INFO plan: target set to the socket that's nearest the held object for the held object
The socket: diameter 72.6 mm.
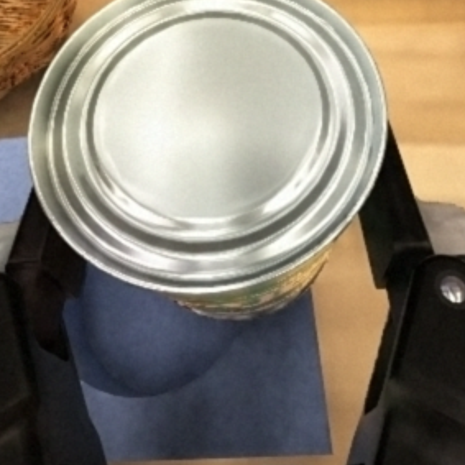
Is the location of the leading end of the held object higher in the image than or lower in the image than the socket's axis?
Higher
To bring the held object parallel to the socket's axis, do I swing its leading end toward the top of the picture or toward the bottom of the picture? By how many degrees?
Down, 3 degrees
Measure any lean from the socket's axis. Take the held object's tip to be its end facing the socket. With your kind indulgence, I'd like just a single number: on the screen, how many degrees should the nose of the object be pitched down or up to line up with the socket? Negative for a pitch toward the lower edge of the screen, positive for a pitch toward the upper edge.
-3°
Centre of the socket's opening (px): (149, 262)
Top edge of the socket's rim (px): (159, 162)
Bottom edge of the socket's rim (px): (135, 397)
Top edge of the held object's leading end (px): (233, 117)
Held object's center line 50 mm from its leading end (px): (218, 150)
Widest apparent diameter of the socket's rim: 243 px
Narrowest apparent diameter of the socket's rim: 205 px
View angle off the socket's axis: 21 degrees
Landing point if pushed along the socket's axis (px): (236, 212)
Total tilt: 4 degrees
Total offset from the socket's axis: 33.2 mm
